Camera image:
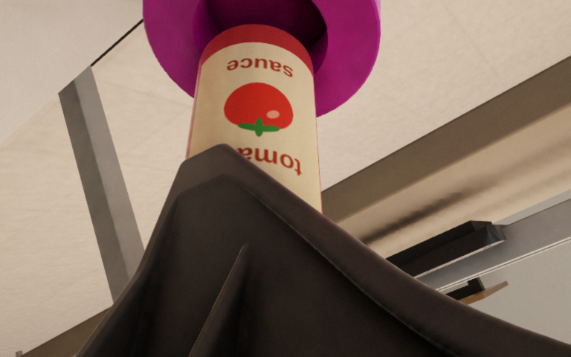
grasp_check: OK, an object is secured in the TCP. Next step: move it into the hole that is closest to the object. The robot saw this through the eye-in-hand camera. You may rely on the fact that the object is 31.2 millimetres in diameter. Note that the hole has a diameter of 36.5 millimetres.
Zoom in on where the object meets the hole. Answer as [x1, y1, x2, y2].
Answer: [140, 0, 360, 220]
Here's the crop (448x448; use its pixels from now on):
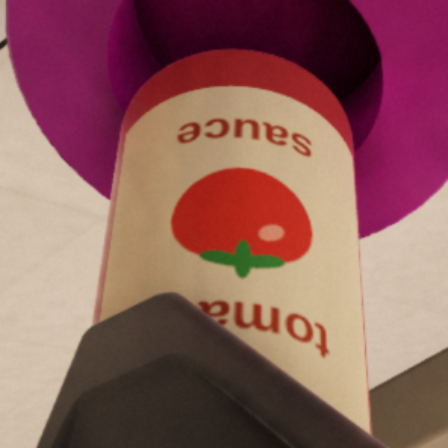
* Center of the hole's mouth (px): [244, 80]
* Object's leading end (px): [237, 141]
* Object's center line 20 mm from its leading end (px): [233, 246]
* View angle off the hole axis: 36 degrees
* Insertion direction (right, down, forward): [0.12, -0.76, 0.64]
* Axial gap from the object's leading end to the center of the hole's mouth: 2 mm
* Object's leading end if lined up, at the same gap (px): [241, 90]
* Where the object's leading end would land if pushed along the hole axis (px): [240, 131]
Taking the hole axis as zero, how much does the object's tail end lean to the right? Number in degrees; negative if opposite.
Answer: 7
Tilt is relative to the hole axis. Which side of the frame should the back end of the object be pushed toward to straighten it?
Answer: Left
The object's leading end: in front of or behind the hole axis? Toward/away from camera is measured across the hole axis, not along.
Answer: Behind
